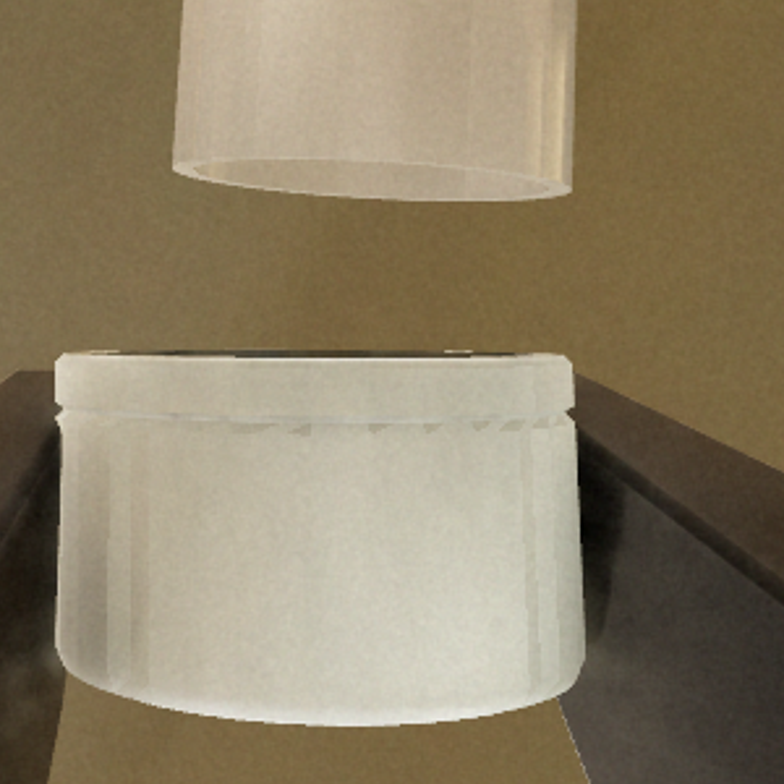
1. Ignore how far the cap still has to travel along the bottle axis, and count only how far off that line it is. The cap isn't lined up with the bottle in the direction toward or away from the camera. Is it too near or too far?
Too far
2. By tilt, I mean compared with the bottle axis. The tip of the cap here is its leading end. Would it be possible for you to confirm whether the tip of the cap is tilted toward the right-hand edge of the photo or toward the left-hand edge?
It is tilted toward the left-hand edge.
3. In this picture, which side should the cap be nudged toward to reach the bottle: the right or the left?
It should be nudged toward the right.
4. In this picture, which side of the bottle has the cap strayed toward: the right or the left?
It has strayed toward the left.
